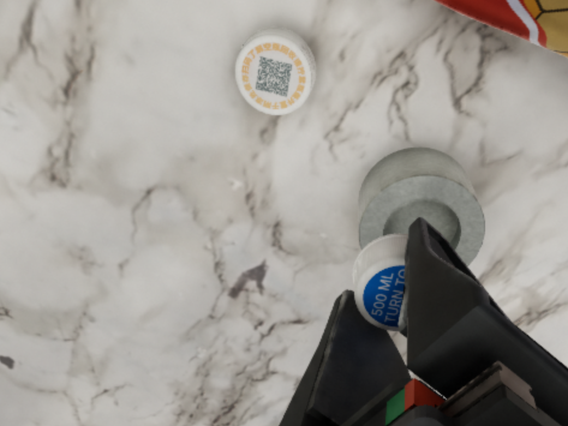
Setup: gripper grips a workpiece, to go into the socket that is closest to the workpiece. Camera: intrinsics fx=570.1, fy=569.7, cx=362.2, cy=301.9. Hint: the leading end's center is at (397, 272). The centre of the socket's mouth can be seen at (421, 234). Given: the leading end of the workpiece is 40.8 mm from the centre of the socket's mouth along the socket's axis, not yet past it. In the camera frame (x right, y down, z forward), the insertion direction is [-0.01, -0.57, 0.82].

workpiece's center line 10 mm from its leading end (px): (399, 288)
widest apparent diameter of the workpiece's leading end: 90 px
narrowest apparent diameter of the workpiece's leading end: 75 px
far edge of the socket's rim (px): (426, 267)
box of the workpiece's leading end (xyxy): [352, 232, 442, 308]
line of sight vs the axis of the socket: 29 degrees
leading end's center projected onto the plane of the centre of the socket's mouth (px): (391, 219)
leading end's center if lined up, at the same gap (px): (433, 289)
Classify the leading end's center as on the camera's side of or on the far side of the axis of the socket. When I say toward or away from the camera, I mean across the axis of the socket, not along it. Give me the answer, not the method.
camera's side
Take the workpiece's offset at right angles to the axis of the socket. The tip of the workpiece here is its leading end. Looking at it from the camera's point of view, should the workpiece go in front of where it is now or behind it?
behind
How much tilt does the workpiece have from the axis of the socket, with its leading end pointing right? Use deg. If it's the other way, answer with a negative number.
0
